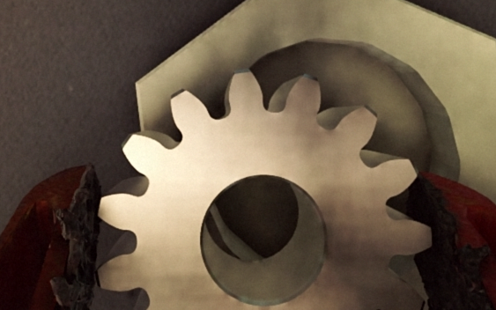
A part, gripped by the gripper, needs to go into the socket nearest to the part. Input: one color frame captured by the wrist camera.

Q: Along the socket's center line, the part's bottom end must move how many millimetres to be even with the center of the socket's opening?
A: Can't tell exactly when looking along the axis: probably 2 to 15 mm. A side view would settle it.
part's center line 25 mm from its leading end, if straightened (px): [262, 254]

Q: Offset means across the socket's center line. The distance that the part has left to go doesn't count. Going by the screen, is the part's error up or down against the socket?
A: The error is down on the screen.

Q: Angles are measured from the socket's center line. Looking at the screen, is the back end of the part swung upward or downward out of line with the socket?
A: upward

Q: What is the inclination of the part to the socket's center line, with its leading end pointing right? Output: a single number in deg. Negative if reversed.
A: 0
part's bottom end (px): [251, 211]
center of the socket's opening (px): [330, 166]
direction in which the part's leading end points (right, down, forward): [-0.01, 0.13, 0.99]
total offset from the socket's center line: 15.1 mm
